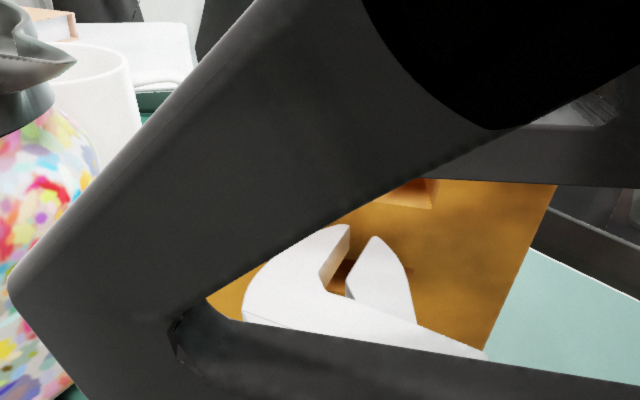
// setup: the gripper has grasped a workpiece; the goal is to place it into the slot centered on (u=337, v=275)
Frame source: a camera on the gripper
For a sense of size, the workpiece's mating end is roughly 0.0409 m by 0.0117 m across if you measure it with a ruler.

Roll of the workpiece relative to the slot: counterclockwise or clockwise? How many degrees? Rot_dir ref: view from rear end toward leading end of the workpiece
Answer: 8° counterclockwise
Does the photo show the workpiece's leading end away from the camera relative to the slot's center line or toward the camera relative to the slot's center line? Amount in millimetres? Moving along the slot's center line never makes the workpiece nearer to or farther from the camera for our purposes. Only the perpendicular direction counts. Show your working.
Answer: Leading end at [338, 235], slot at [337, 275]
Gap along the axis ≈ 2.4 mm
Pushed straight in, it lands at [338, 230]
Its miss has a component of 44.6 px toward the camera
Scale that way ≈ 2.91 px/mm
Offset = 44.6 / 2.91 = 15.3 mm
=> 15.3 mm toward
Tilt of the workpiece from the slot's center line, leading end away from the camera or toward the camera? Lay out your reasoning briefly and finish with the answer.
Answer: Leading end at [338, 235]
20 mm back along its center line: [336, 300]
If it were straight, that would be at [336, 287]
The difference has a component of 14.7 px away from the camera
At about 3.3 px/mm, that's 14.7 / 3.3 = 4.5 mm
Its rear end leans asin(4.5 / 20) = 13° that way, so its leading end points toward the camera
=> toward
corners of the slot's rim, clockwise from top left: [266, 247], [414, 268], [404, 301], [263, 281]
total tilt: 13°
